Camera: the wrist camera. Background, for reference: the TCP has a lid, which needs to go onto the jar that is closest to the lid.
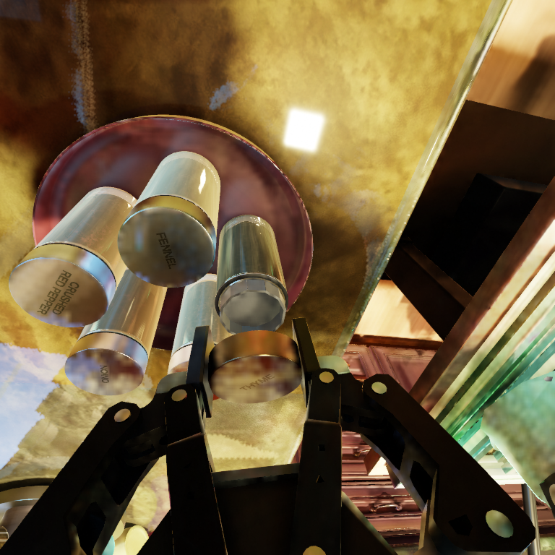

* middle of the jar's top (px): (252, 315)
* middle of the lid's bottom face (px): (254, 357)
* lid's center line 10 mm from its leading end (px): (256, 376)
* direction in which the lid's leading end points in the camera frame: [-0.12, -0.70, 0.71]
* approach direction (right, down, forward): [-0.11, -0.58, 0.81]
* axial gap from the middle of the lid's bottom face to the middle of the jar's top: 0.0322 m
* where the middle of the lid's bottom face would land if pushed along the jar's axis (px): (251, 312)
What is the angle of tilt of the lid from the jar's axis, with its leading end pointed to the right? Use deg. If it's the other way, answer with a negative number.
-0.8
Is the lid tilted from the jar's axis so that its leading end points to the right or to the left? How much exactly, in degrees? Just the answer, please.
left, 0.8°
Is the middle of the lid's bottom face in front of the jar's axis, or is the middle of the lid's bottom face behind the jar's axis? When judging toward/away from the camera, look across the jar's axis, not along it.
in front
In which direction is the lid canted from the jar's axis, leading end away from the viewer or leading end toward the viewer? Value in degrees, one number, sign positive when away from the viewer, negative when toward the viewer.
-9.0
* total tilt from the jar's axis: 9.1°
